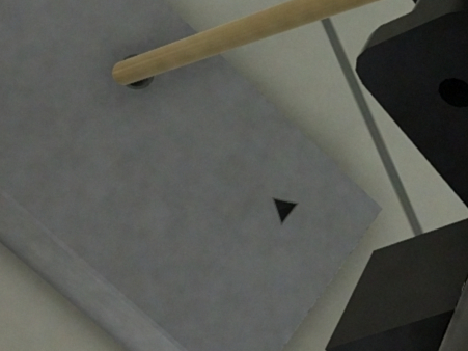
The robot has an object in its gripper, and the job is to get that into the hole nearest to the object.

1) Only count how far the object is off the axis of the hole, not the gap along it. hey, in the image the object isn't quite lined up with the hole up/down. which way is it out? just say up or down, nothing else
down
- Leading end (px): (121, 73)
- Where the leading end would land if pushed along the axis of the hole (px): (105, 84)
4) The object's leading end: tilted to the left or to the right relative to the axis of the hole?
Left
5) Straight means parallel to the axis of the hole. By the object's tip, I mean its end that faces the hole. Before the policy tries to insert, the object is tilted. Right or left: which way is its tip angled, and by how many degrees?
Left, 11 degrees
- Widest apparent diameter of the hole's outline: 30 px
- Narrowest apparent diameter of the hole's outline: 29 px
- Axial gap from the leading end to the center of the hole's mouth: 10 mm
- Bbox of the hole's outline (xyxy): [121, 57, 151, 86]
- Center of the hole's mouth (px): (136, 71)
